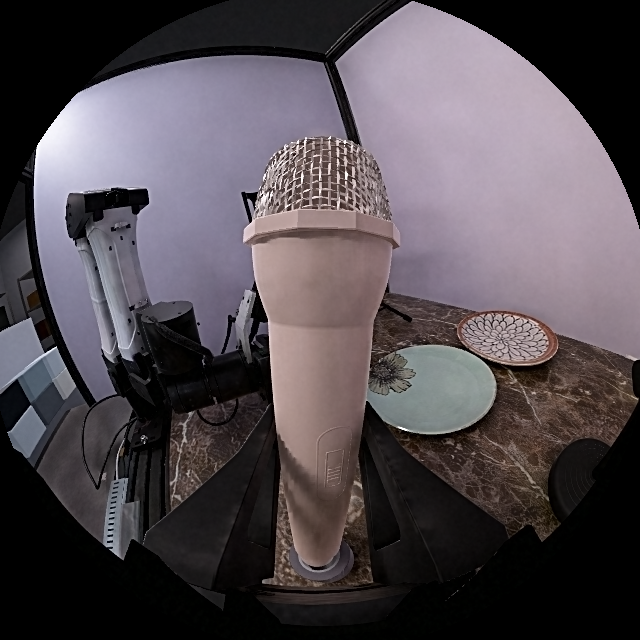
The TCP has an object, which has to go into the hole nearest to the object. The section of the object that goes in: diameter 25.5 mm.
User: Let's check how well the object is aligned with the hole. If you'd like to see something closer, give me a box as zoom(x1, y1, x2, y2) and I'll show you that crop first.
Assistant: zoom(240, 480, 380, 620)
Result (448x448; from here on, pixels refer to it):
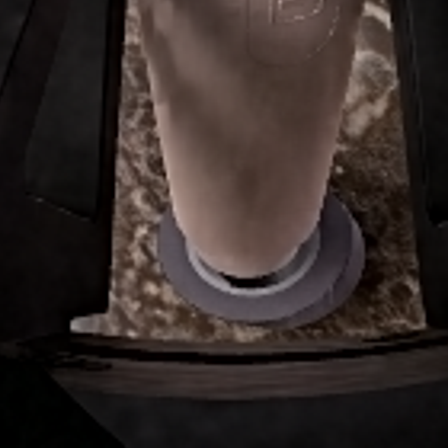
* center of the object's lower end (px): (246, 235)
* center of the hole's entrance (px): (252, 239)
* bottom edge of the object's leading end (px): (246, 279)
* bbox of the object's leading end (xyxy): [191, 194, 300, 278]
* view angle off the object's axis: 22°
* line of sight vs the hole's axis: 15°
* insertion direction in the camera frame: [0.20, 0.91, 0.36]
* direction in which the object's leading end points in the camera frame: [-0.01, 0.99, 0.16]
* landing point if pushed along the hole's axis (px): (252, 239)
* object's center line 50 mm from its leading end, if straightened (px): (187, 193)

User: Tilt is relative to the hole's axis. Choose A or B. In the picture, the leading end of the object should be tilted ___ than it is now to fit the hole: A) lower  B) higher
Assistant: B

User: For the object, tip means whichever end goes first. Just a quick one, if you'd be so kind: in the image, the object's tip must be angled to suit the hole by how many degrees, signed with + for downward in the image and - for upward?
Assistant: -12°

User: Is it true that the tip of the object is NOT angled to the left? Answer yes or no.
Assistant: no
